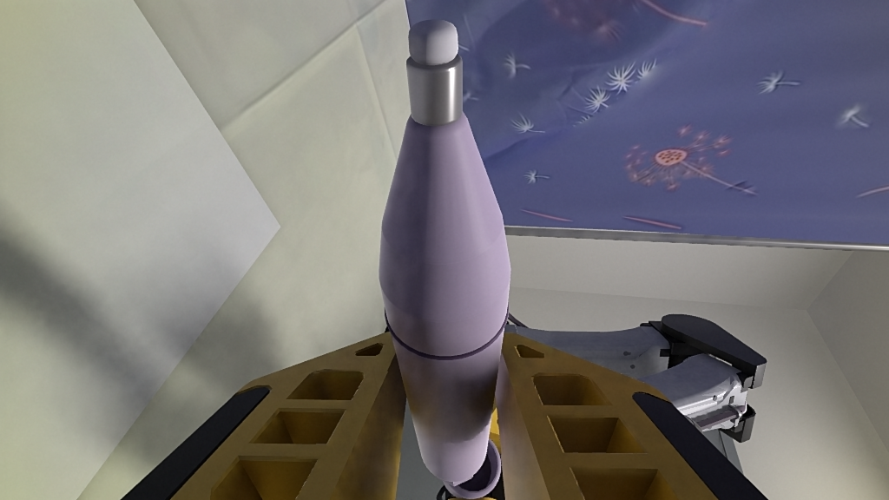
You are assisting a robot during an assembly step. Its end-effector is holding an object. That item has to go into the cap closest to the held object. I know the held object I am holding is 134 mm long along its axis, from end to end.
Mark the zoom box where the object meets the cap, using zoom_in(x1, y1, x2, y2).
zoom_in(350, 340, 510, 500)
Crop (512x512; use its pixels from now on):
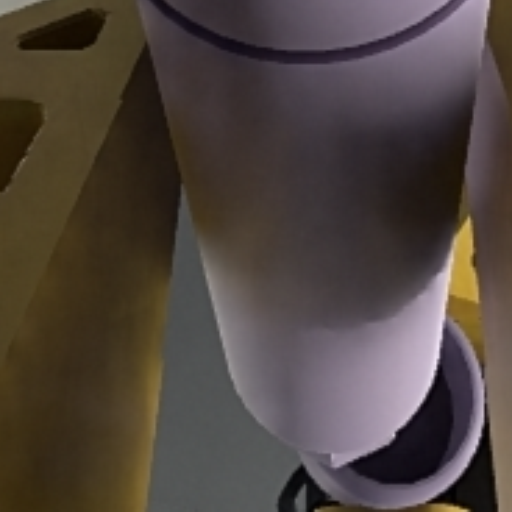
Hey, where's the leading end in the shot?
(334, 378)
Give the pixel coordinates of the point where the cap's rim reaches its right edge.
(473, 390)
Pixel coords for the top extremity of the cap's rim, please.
(388, 299)
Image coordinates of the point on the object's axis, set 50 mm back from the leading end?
(324, 184)
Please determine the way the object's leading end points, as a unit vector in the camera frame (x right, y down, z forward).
[0.03, 0.70, 0.71]
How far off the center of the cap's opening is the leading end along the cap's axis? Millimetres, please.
Hard to tell when looking along the axis: probably 0 to 14 mm. A look from the side would settle it.
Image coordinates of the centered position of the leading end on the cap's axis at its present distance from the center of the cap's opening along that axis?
(398, 381)
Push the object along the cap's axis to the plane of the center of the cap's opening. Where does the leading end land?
(330, 386)
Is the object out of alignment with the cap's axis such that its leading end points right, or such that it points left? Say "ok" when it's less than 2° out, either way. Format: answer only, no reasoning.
right
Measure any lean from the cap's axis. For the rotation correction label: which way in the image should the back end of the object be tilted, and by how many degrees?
Right, 7°
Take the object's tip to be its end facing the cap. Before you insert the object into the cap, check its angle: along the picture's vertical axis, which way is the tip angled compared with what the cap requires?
Down
